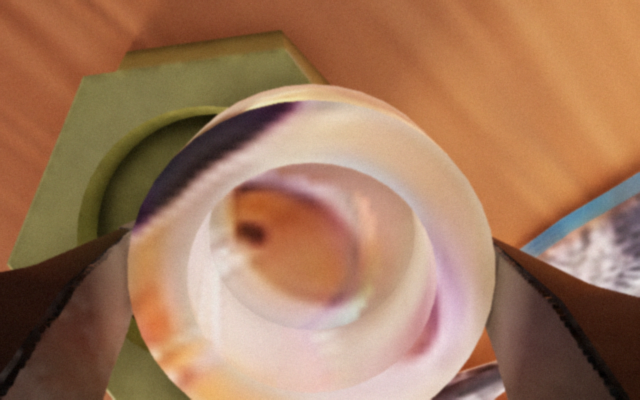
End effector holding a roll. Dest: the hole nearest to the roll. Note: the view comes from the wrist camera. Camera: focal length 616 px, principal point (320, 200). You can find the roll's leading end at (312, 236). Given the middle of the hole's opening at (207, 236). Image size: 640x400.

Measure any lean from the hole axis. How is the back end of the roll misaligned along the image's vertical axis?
Tilted down

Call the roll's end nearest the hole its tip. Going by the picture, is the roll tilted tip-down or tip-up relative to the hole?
tip-up

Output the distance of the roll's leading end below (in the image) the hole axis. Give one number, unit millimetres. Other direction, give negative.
-1.0

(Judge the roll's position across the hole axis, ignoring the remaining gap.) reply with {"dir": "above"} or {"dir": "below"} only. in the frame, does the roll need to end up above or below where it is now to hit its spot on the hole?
{"dir": "below"}
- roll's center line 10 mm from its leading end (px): (312, 259)
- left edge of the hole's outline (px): (76, 236)
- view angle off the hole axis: 10°
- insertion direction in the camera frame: [-0.01, 0.00, 1.00]
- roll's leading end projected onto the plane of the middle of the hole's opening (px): (312, 231)
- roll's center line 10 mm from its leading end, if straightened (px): (312, 240)
